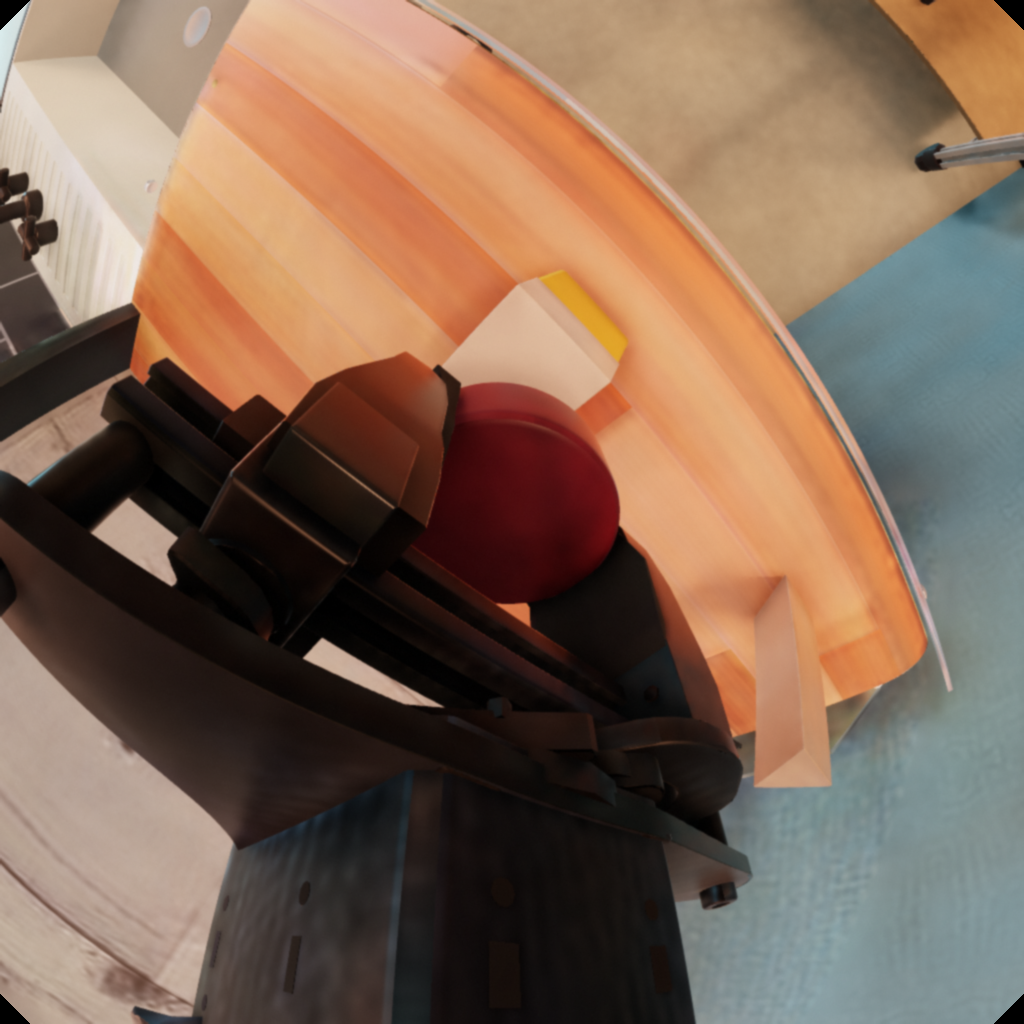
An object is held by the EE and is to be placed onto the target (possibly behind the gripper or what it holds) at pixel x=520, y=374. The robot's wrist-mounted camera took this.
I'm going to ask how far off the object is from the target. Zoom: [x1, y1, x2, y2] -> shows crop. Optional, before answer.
[310, 250, 710, 650]
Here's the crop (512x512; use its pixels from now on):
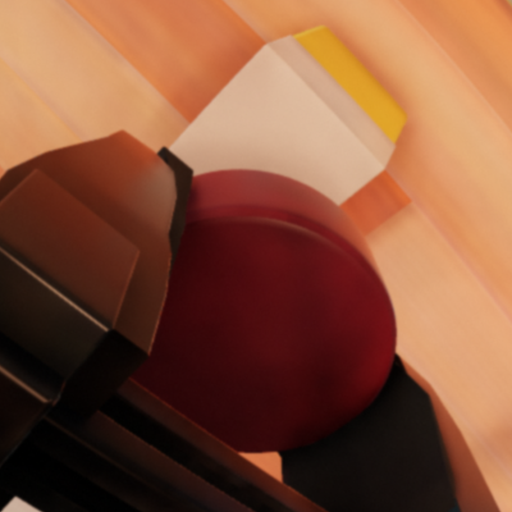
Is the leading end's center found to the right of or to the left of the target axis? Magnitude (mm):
3.7 mm right
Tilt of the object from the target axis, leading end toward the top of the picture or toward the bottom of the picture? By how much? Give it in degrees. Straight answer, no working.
1° up
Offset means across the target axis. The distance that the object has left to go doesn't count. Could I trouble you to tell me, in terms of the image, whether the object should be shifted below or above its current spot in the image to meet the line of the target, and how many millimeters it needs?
Above, 13.7 mm
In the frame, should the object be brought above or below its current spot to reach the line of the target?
Above
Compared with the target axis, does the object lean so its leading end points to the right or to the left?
left
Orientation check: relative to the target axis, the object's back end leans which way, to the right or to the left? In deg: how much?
17° right
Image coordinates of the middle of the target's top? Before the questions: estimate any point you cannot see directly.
x=268, y=158
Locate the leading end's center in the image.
x=243, y=291
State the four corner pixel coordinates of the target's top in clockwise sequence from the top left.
x=265, y=41, x=386, y=169, x=271, y=263, x=163, y=152
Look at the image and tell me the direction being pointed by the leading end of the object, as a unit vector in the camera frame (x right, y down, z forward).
[0.05, -0.58, 0.81]
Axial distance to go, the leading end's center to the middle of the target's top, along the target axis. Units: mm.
22.6 mm
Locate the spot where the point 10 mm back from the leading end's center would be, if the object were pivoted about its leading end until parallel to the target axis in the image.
x=218, y=325
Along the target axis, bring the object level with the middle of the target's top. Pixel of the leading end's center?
x=287, y=231
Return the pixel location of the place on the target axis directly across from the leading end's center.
x=218, y=205
